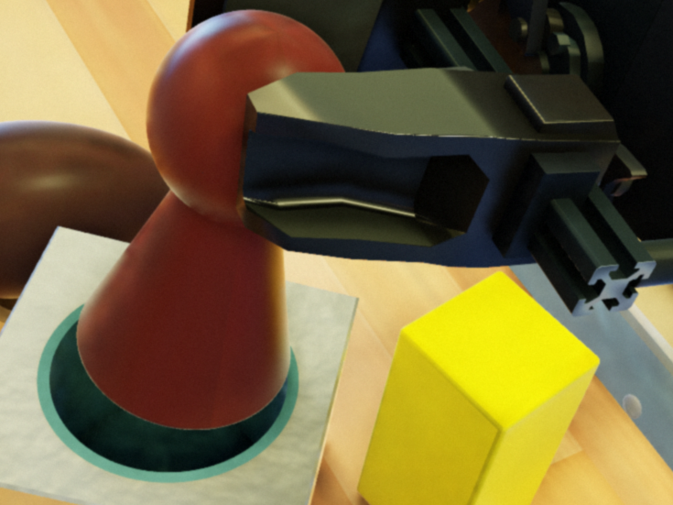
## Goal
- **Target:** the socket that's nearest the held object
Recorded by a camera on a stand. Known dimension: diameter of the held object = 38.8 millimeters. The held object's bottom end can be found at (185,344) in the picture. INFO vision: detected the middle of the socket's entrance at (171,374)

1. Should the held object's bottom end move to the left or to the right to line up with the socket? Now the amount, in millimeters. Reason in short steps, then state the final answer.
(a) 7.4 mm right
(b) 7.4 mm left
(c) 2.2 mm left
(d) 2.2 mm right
Bottom at (185,344), socket at (171,374)
Gap along the axis ≈ 5.2 mm
Pushed straight in, it lands at (184,361)
Its miss has a component of 12.1 px to the right
Scale that way ≈ 5.5 px/mm
Offset = 12.1 / 5.5 = 2.2 mm
Answer: c
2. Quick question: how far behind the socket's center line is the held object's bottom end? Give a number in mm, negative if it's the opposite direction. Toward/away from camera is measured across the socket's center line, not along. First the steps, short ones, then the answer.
Bottom at (185,344), socket at (171,374)
Gap along the axis ≈ 5.2 mm
Pushed straight in, it lands at (184,361)
Its miss has a component of 12.6 px away from the viewer
Scale that way ≈ 4.24 px/mm
Offset = 12.6 / 4.24 = 3.0 mm
Answer: 3.0
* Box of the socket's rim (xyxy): [49, 287, 287, 472]
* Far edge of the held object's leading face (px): (190,267)
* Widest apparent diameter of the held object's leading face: 214 px
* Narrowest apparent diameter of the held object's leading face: 163 px
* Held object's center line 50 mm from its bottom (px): (244,146)
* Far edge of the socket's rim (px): (177,288)
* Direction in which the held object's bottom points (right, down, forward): [-0.34, 0.65, 0.68]
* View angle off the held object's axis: 39 degrees
